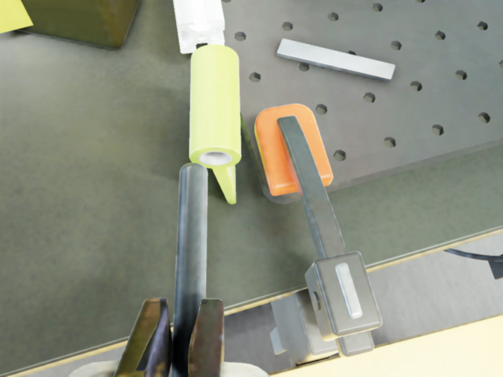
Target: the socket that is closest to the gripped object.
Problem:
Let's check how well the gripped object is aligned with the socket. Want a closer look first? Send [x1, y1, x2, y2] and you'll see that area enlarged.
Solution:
[120, 120, 260, 260]
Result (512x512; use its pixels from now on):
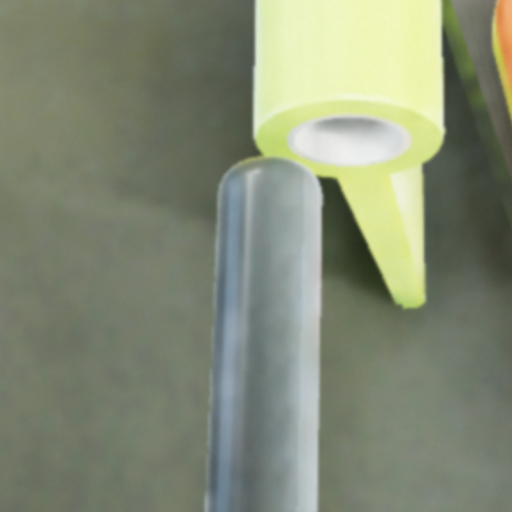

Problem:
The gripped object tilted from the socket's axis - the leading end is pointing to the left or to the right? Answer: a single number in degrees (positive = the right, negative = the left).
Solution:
1

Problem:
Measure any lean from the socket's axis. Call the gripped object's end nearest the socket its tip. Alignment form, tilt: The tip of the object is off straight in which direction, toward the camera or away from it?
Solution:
The tip is off straight by 2° away from the camera.

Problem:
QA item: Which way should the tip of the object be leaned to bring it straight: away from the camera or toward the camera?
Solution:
The tip should be leaned 2° toward the camera.

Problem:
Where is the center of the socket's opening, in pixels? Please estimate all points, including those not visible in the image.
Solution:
[349, 141]

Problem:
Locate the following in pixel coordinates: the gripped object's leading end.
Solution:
[271, 168]

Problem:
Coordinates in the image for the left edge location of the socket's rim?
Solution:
[293, 140]

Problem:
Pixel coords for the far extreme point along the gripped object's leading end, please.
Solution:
[272, 187]

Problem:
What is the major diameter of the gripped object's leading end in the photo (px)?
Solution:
94 px

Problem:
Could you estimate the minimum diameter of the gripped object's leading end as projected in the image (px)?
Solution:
40 px

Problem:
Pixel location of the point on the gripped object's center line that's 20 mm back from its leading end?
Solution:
[265, 361]

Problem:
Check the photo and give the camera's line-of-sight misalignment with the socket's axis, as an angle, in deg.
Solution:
65°

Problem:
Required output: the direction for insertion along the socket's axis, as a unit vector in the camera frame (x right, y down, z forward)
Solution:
[-0.03, -0.93, 0.36]

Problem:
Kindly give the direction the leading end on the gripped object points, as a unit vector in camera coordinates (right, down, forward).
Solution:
[-0.02, -0.92, 0.39]

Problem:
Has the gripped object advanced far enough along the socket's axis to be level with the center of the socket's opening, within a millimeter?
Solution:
no

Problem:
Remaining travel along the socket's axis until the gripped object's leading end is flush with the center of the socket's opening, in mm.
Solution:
2.8 mm

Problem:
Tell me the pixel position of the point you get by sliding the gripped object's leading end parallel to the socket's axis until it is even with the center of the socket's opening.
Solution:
[271, 142]

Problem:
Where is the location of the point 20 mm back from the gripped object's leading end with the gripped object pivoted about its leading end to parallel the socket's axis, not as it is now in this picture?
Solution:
[268, 362]
